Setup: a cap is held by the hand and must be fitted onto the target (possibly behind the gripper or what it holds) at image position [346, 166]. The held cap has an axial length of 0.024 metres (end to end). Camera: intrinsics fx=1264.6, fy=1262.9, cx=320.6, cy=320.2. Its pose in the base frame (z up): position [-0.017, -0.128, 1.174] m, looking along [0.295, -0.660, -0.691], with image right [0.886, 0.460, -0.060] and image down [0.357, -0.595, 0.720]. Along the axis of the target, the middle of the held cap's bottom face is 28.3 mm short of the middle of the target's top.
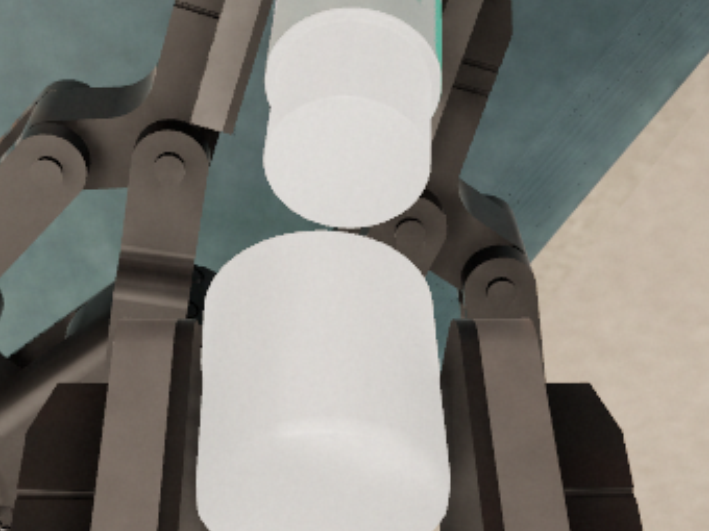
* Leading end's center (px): (318, 311)
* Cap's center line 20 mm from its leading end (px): (322, 470)
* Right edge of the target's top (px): (430, 173)
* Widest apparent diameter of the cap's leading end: 227 px
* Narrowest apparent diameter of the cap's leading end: 153 px
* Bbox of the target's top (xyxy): [262, 98, 430, 228]
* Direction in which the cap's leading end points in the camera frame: [-0.02, -0.74, 0.67]
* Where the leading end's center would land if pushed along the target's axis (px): (333, 141)

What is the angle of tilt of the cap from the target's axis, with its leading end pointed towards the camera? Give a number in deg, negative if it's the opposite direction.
2

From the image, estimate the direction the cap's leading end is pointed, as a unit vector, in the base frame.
[-0.09, -0.01, -1.00]

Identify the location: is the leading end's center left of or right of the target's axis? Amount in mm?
Left, 2 mm

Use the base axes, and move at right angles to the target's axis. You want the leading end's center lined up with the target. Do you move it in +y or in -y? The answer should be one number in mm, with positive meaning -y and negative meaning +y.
3

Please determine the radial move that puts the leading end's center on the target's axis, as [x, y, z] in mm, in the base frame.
[3.2, -2.6, 0.0]

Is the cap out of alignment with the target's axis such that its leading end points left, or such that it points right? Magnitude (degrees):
Left, 5°

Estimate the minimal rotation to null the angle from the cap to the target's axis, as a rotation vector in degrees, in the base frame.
[1, -5, 0]

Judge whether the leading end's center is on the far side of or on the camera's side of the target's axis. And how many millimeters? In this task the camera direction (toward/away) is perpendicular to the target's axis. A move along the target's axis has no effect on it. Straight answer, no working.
Camera's side, 4 mm

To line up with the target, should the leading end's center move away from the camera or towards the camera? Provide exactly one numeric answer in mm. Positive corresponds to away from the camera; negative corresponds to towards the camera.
4
